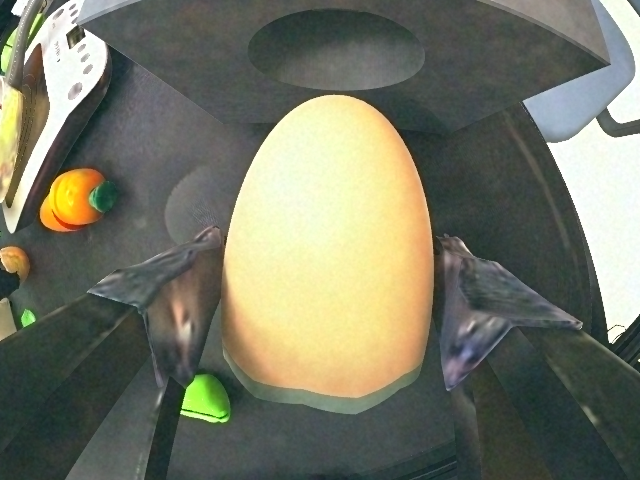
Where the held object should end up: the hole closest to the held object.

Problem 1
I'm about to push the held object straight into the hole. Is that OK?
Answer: No. Swing the held object's rear end 2° closer to the camera, pivoting on its leading end. Shift the held object 0.07 cm left and 1.10 cm farther from the camera. Then slide it straight in.
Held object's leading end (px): (338, 98)
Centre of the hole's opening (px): (336, 59)
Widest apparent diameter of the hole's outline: 177 px
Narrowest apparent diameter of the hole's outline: 82 px
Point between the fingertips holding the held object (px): (329, 245)
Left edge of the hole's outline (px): (250, 62)
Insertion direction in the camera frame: [0.04, -0.99, -0.15]
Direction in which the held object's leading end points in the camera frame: [0.05, -0.98, -0.18]
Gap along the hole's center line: 1.46 cm
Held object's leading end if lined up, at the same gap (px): (334, 114)
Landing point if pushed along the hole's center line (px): (340, 36)
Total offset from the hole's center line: 1.10 cm
